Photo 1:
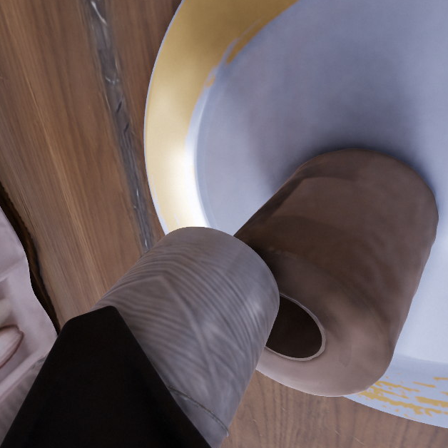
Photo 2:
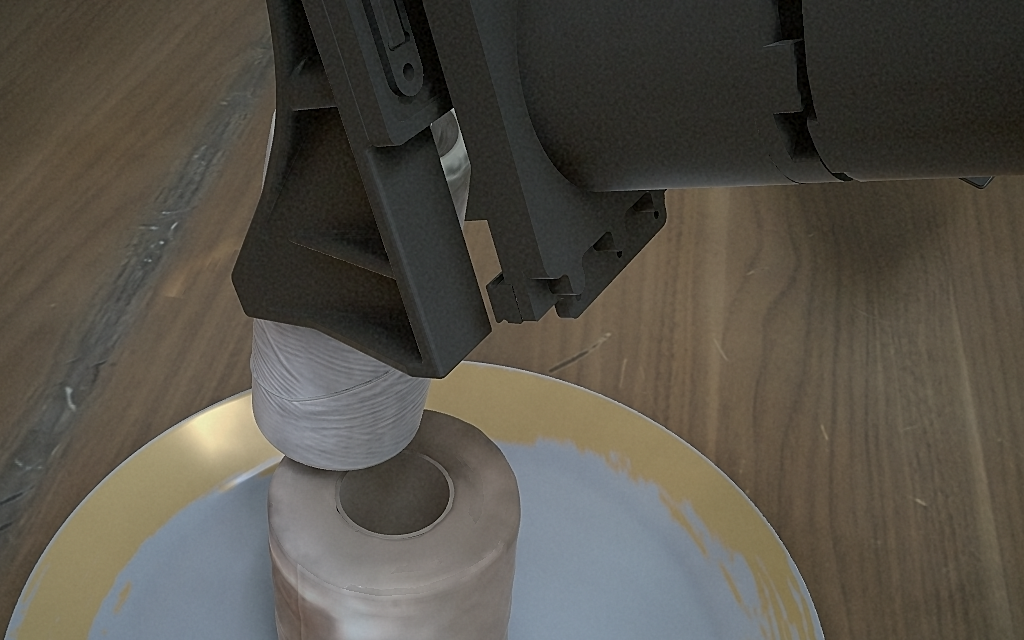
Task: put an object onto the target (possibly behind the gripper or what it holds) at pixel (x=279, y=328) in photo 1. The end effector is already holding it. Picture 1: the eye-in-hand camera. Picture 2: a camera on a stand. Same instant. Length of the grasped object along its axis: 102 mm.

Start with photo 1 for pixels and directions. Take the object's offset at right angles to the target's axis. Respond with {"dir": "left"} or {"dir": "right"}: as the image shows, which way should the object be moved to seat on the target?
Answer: {"dir": "right"}
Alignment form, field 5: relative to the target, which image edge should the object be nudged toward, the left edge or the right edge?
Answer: Right edge
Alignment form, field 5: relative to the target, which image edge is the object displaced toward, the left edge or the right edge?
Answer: Left edge
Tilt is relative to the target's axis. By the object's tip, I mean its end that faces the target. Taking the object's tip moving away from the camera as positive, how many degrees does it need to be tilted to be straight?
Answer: -3°
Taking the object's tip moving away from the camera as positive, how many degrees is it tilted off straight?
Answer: 3°
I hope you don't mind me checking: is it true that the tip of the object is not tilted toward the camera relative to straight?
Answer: Yes
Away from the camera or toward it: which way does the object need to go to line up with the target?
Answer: away
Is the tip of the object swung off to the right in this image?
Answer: No.
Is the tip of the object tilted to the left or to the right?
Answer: The tip is tilted to the left.
